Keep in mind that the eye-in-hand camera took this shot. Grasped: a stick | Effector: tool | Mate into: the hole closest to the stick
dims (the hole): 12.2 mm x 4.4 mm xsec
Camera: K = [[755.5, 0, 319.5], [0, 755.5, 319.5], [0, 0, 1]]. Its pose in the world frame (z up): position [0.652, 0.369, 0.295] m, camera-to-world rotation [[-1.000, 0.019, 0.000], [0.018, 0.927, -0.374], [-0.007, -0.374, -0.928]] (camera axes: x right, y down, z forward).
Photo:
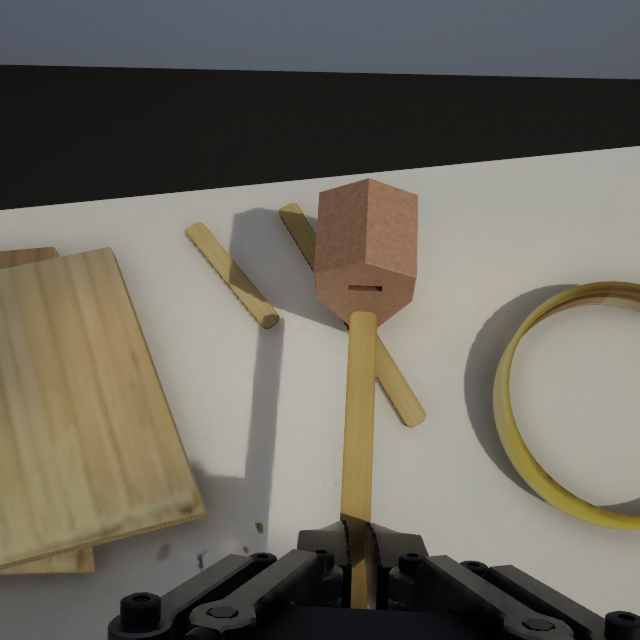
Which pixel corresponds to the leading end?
(363, 312)

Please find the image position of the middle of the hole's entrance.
(364, 288)

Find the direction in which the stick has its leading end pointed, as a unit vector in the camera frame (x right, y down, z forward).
[0.06, -0.93, 0.37]

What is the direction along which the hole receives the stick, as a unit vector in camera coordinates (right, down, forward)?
[0.06, -0.93, 0.37]

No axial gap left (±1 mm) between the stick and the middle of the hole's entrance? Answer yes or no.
No

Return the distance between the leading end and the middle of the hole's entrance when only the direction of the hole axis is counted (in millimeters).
11.5 mm

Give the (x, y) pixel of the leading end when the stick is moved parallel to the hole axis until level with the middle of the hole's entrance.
(365, 282)

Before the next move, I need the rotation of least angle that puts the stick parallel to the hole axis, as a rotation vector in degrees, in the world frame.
[0, 0, 0]

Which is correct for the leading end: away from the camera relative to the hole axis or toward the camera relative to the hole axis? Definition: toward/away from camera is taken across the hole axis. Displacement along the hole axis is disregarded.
Toward

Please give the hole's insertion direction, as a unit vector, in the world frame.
[-0.08, -1.00, 0.00]

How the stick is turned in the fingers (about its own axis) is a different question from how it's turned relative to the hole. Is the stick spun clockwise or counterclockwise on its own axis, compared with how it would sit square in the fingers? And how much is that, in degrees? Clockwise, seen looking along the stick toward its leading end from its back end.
Counterclockwise, 0.7°

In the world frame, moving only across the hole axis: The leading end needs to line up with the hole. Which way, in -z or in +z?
-z

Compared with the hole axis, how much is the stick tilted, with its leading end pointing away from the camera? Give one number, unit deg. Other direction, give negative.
-0.2
